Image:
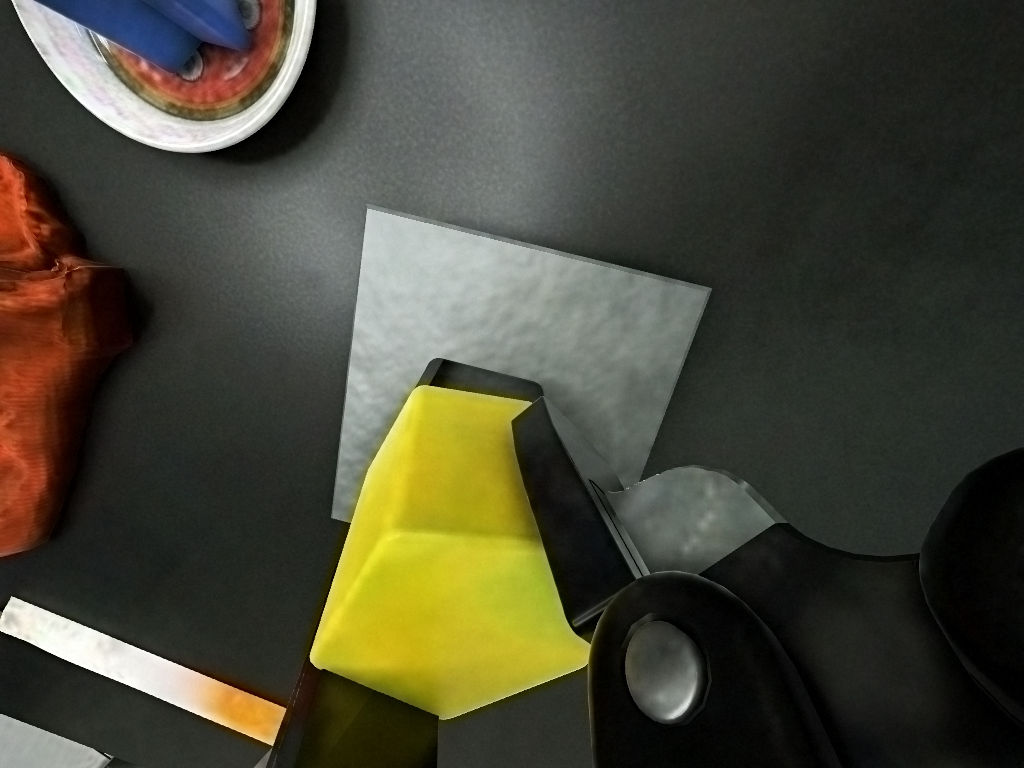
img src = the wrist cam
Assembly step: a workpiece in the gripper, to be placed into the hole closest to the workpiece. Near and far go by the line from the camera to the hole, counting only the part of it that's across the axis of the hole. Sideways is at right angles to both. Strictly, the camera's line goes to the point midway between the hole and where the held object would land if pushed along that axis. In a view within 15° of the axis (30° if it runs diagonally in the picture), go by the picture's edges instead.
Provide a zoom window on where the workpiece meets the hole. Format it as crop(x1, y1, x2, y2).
crop(240, 260, 740, 760)
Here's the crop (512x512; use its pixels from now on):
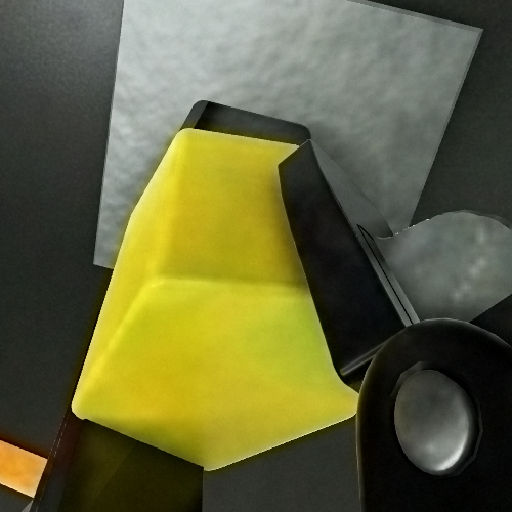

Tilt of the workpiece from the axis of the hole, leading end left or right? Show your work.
Leading end at [228, 205]
30 mm back along its center line: [232, 322]
If it were straight, that would be at [186, 299]
The difference has a component of 52.2 px right
At about 6.58 px/mm, that's 52.2 / 6.58 = 7.9 mm
Its rear end leans asin(7.9 / 30) = 15° that way, so its leading end points left
Answer: left

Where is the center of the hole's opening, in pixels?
[237, 183]

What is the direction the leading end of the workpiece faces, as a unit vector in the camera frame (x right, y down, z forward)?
[-0.13, -0.43, 0.89]

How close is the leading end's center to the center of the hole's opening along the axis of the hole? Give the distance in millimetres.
12.2 mm

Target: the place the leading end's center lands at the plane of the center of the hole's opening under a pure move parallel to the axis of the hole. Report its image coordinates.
[238, 182]
